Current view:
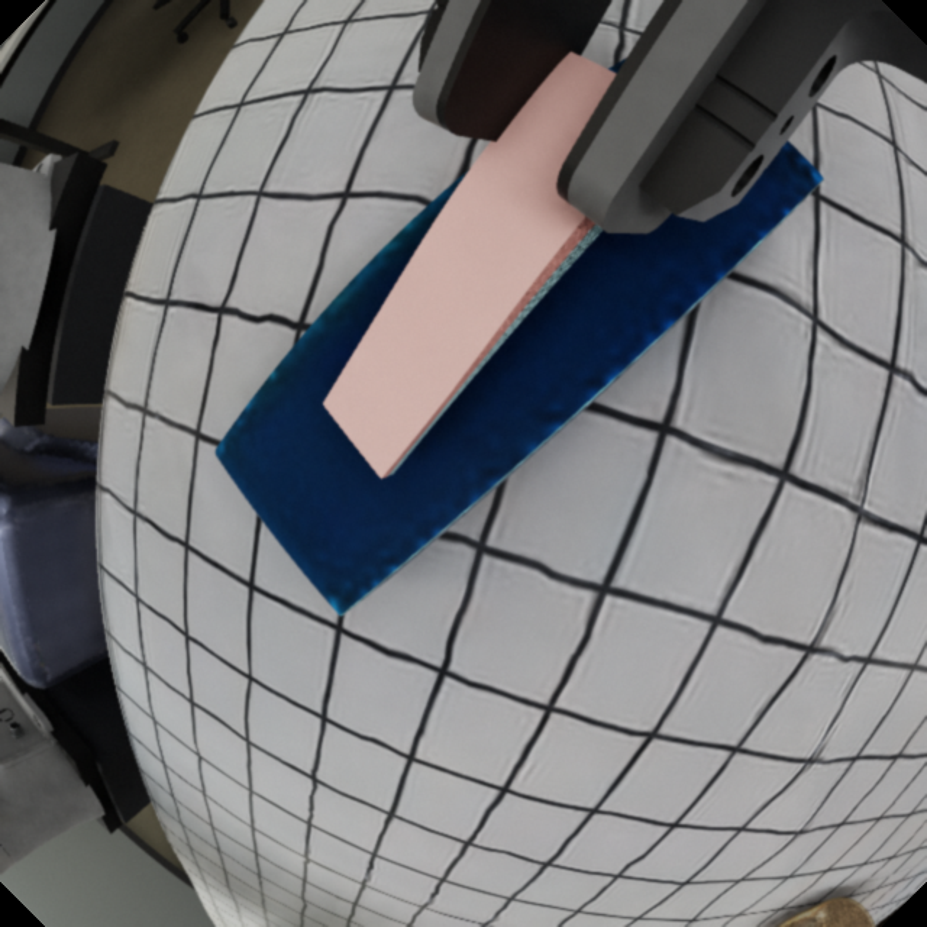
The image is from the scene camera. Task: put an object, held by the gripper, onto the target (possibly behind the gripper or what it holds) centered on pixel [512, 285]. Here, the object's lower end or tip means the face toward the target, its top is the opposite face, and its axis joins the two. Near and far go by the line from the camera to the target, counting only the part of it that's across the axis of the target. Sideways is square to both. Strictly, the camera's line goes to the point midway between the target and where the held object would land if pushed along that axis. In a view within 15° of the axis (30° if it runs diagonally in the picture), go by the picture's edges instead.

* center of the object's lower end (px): (486,274)
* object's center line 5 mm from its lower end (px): (472,267)
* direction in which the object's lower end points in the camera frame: [0.45, -0.19, 0.87]
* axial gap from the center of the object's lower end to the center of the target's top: 16.6 mm
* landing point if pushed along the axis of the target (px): (500,300)
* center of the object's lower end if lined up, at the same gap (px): (500,256)
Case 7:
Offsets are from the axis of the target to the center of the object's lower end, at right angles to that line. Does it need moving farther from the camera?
Yes.
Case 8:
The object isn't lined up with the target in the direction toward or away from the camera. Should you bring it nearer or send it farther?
Farther
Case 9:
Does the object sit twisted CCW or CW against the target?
It sits twisted 3° CCW.
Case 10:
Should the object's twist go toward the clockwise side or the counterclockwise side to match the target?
clockwise
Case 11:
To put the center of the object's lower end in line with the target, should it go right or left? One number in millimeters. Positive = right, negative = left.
+3.2
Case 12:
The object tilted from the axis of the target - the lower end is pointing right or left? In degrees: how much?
15° right
